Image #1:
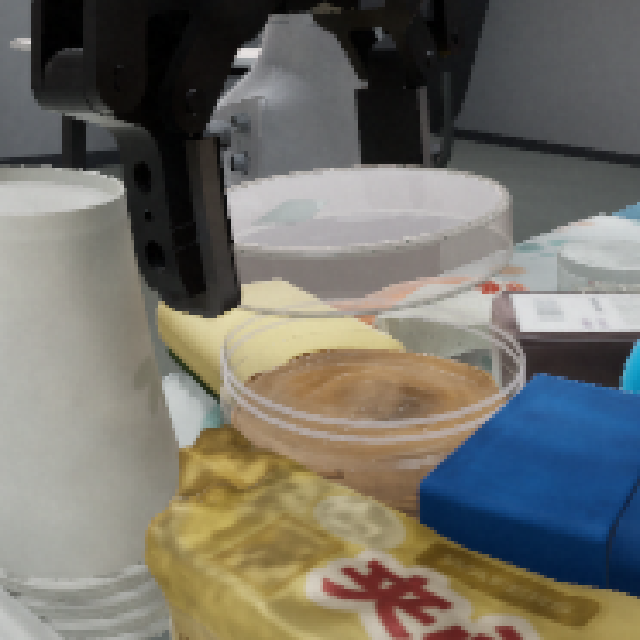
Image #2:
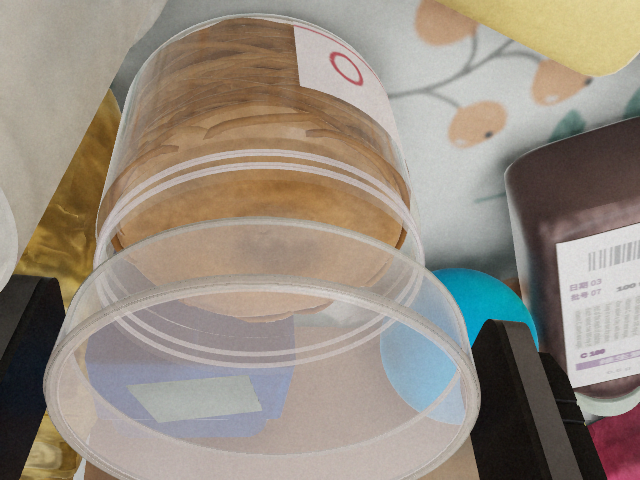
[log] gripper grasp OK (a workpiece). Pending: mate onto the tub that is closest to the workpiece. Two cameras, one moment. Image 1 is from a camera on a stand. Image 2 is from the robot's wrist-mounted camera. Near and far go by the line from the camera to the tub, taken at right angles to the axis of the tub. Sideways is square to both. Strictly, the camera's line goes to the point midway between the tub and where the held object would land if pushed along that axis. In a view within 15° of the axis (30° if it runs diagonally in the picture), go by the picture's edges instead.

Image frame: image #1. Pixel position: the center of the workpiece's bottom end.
(353, 255)
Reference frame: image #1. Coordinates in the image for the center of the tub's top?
(372, 349)
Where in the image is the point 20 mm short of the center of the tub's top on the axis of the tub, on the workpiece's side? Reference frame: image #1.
(371, 276)
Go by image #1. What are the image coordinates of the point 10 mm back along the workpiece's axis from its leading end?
(349, 217)
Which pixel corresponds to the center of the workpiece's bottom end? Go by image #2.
(269, 362)
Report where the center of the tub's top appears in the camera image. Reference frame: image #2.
(264, 287)
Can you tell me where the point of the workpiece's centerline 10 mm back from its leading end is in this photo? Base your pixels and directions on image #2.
(267, 404)
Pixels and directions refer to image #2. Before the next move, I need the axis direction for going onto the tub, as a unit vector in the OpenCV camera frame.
[-0.08, -0.75, 0.66]
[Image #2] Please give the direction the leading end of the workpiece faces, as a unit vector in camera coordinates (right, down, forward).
[-0.01, -0.69, 0.73]
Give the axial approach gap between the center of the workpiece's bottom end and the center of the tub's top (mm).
24.2
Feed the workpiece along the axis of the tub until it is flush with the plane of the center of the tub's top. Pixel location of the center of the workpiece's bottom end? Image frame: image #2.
(266, 273)
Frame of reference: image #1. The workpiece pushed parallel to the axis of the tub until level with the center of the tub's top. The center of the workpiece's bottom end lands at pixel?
(355, 344)
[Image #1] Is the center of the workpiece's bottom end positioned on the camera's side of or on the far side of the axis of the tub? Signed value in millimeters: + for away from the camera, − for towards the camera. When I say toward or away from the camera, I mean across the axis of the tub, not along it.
3.3
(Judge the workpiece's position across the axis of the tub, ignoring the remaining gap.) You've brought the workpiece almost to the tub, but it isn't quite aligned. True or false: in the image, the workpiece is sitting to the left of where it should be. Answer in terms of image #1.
True
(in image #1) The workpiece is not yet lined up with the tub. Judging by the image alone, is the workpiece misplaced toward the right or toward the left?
Toward the left
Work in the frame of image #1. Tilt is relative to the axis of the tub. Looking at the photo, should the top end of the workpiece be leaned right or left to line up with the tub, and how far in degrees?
Right, 7°
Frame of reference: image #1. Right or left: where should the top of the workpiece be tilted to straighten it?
right
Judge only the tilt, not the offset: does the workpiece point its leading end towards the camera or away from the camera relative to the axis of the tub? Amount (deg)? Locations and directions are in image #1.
1° away
